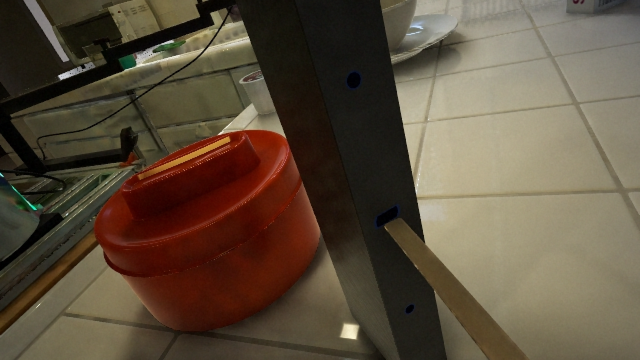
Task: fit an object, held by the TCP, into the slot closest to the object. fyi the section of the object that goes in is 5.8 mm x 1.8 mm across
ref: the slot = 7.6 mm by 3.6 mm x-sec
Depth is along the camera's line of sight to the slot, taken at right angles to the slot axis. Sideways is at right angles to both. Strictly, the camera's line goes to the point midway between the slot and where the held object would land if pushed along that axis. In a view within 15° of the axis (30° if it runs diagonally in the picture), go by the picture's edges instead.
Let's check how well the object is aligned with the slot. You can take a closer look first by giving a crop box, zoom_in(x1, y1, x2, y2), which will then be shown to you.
zoom_in(360, 200, 500, 340)
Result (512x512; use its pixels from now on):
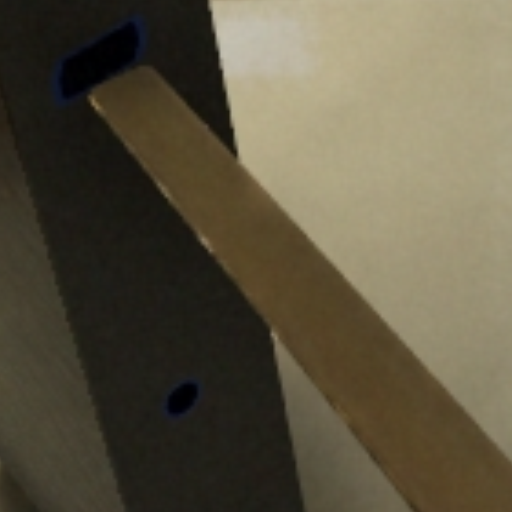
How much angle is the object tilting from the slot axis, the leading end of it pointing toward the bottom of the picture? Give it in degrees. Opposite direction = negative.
-10
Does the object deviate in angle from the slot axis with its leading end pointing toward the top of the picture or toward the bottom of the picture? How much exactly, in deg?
up, 10°
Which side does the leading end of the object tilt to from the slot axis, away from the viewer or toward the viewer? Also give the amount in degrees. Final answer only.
away, 8°
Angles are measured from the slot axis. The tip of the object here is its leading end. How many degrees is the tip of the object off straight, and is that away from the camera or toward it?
8°, away from the camera
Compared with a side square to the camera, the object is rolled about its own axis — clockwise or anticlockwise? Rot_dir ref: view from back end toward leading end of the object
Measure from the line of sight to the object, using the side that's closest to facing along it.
clockwise
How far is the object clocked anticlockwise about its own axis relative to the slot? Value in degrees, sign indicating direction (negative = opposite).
2
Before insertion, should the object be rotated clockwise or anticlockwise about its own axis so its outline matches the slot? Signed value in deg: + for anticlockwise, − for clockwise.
-2
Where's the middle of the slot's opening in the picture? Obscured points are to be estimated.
(99,60)
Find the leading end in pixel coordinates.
(119,82)
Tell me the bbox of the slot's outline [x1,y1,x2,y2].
[59, 22, 138, 98]
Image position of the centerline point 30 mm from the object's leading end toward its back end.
(333,354)
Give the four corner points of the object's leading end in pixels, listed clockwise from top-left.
(85,89), (149,61), (153,74), (89,102)
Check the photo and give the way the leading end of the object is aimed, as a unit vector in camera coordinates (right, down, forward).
[-0.23, -0.41, 0.88]
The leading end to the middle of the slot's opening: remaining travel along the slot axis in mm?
3.1 mm
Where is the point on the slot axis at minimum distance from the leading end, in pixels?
(123,78)
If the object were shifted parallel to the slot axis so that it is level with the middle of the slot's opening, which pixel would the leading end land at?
(95,64)
